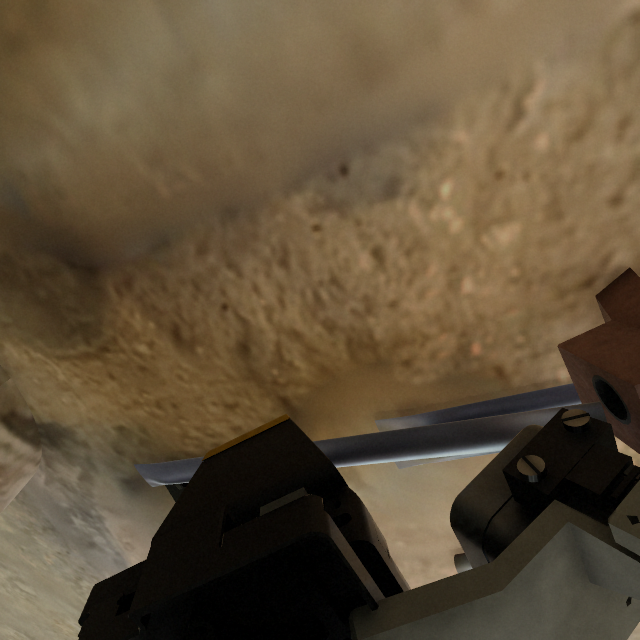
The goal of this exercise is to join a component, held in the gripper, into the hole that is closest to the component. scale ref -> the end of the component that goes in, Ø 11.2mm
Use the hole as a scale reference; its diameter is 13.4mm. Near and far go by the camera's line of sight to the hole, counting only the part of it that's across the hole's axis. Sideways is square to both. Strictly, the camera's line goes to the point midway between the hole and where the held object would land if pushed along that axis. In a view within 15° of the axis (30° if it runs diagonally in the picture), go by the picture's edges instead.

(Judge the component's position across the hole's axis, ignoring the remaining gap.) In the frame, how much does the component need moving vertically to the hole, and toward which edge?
4.7 mm, toward the top edge

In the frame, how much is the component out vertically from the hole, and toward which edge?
4.7 mm, toward the bottom edge

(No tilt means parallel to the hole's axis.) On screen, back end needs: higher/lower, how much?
Lower, 16.9°

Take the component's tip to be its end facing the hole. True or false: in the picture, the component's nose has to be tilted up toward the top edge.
True

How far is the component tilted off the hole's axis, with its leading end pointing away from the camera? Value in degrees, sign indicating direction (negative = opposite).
-15.6

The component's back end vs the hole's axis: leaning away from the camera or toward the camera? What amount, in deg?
away, 15.6°

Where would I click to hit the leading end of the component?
(606, 420)

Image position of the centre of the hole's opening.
(610, 399)

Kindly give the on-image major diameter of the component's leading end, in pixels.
40 px

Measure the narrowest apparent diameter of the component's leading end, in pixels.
2 px

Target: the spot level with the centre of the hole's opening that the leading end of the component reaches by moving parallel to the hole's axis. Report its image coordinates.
(619, 414)
